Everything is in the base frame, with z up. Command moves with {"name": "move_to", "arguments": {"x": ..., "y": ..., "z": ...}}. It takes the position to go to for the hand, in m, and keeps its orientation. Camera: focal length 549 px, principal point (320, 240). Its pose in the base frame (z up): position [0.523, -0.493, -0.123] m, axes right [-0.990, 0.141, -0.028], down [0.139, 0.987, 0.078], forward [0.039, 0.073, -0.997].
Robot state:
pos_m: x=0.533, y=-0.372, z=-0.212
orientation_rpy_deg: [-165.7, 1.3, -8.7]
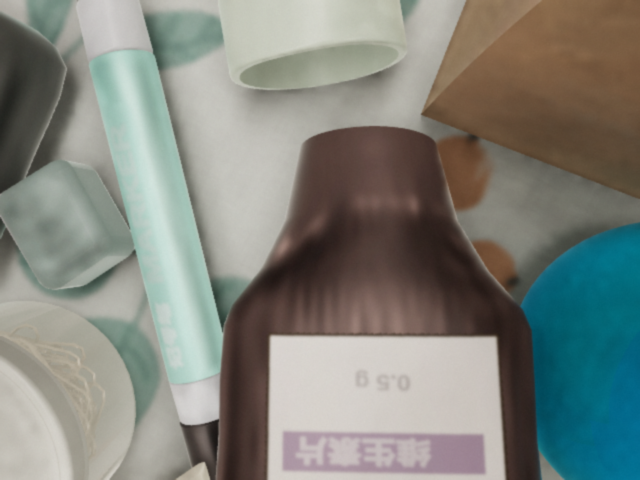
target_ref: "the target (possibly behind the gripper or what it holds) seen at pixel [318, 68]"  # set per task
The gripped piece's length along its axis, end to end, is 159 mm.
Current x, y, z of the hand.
x=0.533, y=-0.372, z=-0.212
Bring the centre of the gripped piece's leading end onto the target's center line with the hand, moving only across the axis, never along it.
{"name": "move_to", "arguments": {"x": 0.542, "y": -0.372, "z": -0.207}}
